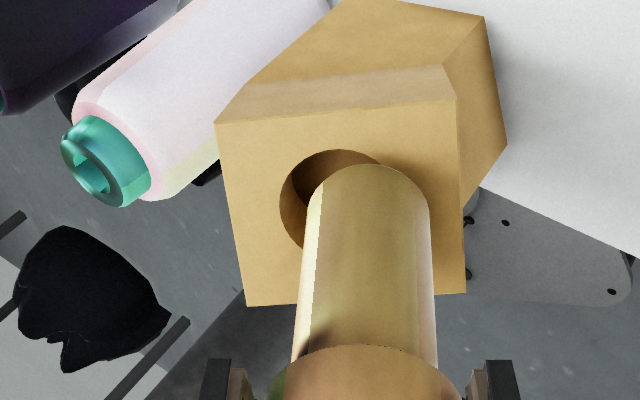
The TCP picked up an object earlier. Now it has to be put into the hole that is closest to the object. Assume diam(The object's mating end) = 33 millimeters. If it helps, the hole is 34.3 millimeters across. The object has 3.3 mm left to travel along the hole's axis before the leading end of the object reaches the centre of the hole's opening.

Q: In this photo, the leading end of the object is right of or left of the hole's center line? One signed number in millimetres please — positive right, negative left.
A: 7.9

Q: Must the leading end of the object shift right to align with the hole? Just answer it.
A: no

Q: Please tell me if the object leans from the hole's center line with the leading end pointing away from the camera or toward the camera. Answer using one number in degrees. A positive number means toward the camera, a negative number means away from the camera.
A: 10
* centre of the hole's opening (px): [340, 207]
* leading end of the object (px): [368, 213]
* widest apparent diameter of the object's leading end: 117 px
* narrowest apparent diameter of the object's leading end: 97 px
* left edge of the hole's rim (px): [279, 202]
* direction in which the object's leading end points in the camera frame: [0.07, -0.53, 0.85]
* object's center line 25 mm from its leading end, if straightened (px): [366, 254]
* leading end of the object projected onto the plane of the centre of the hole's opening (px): [368, 208]
